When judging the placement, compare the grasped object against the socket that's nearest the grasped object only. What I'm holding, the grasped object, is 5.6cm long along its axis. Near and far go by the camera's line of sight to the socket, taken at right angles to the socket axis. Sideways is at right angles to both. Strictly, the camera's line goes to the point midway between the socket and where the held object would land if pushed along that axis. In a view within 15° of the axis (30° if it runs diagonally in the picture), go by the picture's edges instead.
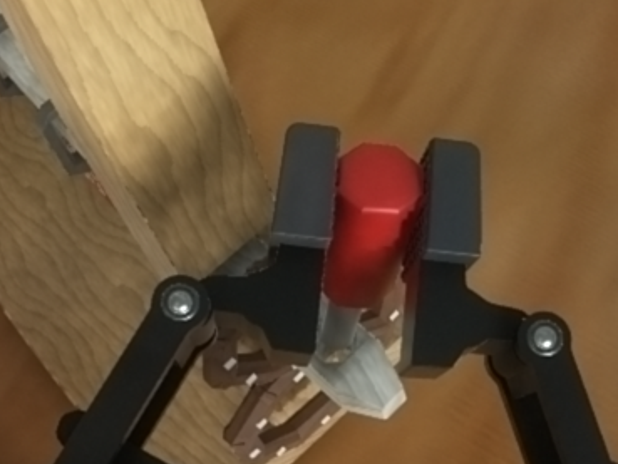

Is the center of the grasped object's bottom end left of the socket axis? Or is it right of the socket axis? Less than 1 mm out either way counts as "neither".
neither
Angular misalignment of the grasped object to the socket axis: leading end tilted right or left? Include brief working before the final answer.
Leading end at x=333, y=345
50 mm back along its center line: x=374, y=198
If it were straight, that would be at x=278, y=204
The difference has a component of 91.4 px right
At about 6.77 px/mm, that's 91.4 / 6.77 = 13.5 mm
Its top leans asin(13.5 / 50) = 16° that way, so its leading end points left
Answer: Left
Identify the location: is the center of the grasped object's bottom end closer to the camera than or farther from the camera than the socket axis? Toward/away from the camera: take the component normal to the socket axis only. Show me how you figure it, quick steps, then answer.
Leading end at x=333, y=345, socket at x=332, y=342
Gap along the axis ≈ 1.3 mm
Pushed straight in, it lands at x=335, y=347
Its miss has a component of 5.3 px closer to the camera
Scale that way ≈ 4.52 px/mm
Offset = 5.3 / 4.52 = 1.2 mm
Answer: Closer
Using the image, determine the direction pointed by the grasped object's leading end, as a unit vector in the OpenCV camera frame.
[-0.14, 0.72, 0.68]
